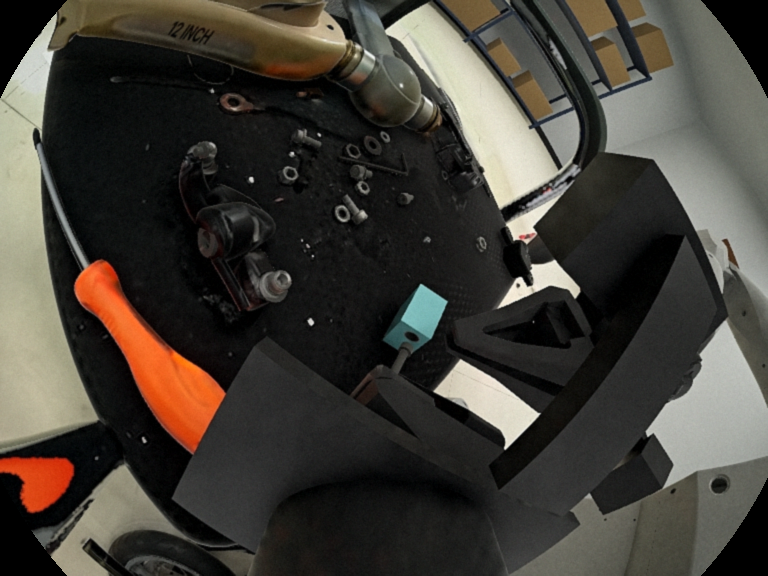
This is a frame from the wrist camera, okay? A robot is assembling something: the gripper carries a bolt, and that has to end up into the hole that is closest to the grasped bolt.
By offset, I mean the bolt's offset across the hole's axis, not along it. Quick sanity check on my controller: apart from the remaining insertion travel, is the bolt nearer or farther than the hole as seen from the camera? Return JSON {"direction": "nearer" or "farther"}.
{"direction": "nearer"}

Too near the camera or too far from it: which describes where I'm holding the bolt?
Too near the camera.

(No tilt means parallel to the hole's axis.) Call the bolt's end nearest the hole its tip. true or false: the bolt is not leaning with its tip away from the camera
false

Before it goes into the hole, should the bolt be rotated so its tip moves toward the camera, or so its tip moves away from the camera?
It should be rotated so its tip moves toward the camera.

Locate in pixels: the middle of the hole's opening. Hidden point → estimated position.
(411, 336)

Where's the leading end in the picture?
(407, 346)

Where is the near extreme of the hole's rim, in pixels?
(413, 333)

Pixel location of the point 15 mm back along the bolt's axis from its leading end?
(397, 364)

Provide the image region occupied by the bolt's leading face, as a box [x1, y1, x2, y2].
[401, 341, 414, 351]

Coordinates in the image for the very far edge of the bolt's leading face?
(405, 350)

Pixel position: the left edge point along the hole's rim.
(404, 333)

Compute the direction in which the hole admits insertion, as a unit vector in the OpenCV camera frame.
[0.44, -0.68, 0.59]

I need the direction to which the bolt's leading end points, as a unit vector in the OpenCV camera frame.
[0.41, -0.53, 0.74]

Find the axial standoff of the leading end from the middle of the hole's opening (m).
0.0081

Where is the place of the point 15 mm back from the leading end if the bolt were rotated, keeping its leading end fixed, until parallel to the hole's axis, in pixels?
(397, 367)

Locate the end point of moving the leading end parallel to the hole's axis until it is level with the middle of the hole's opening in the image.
(413, 335)
